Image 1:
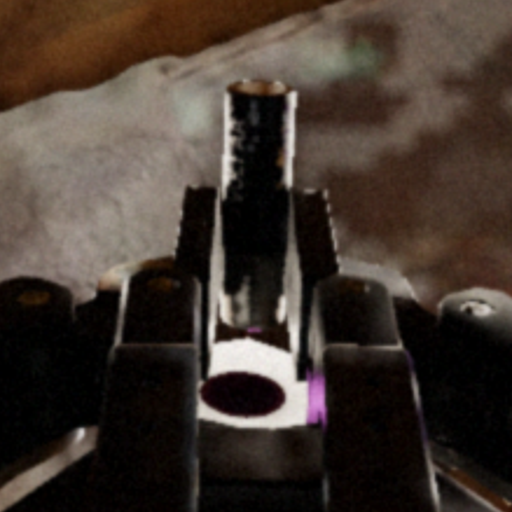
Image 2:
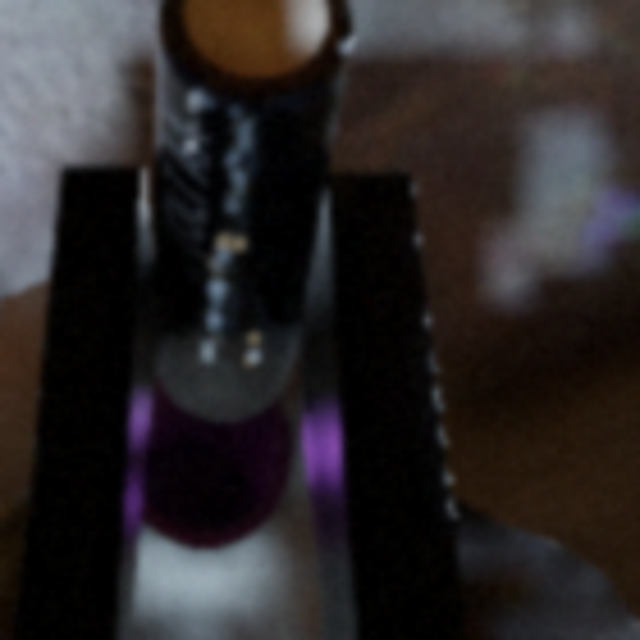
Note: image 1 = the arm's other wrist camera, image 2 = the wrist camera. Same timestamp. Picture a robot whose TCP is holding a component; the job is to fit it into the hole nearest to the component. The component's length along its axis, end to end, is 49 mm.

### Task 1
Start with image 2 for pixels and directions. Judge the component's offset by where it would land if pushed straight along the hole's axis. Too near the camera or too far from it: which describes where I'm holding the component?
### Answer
Too far from it.
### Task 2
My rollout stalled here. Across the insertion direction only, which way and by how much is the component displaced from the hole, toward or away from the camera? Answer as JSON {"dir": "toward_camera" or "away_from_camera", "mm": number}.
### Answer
{"dir": "away_from_camera", "mm": 1.8}
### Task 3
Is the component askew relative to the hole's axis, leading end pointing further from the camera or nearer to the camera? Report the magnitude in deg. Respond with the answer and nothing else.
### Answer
1 degree further
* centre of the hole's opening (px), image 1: [242, 393]
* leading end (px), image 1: [251, 321]
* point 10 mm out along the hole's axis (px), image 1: [246, 352]
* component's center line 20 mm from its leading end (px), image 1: [258, 231]
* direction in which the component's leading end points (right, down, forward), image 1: [-0.07, 0.95, 0.29]
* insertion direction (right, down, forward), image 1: [-0.09, 0.96, 0.28]
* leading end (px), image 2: [222, 351]
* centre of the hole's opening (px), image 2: [201, 442]
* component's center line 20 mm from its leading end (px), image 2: [241, 243]
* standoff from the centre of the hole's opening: 16.5 mm
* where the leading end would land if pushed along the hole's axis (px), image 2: [207, 425]
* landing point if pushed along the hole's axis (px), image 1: [245, 389]
